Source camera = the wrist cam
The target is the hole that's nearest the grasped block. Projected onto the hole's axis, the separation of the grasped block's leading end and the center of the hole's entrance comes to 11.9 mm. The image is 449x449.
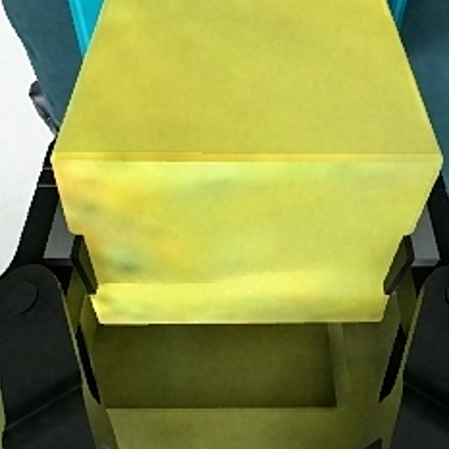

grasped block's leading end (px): [242, 200]
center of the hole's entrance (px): [214, 260]
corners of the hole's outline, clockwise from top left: [115, 155], [322, 158], [351, 407], [55, 409]
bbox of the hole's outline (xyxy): [55, 155, 351, 409]
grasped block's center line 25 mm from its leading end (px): [245, 149]
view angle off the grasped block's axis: 32°
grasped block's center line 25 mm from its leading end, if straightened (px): [244, 151]
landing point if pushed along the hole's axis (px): [242, 220]
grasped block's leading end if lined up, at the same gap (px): [213, 240]

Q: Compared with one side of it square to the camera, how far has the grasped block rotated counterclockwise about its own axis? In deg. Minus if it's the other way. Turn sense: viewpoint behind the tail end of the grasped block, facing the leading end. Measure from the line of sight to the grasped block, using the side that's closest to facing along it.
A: 2

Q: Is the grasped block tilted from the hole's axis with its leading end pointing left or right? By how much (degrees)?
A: 1° left

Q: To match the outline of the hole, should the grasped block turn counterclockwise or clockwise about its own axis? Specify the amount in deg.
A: 1° clockwise

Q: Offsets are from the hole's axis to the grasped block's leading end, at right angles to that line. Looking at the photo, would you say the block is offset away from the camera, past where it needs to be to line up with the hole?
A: Yes

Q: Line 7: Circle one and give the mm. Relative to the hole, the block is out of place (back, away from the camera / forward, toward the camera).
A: Back, away from the camera, 12.3 mm

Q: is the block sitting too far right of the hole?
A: yes

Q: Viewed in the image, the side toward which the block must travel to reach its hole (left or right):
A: Left
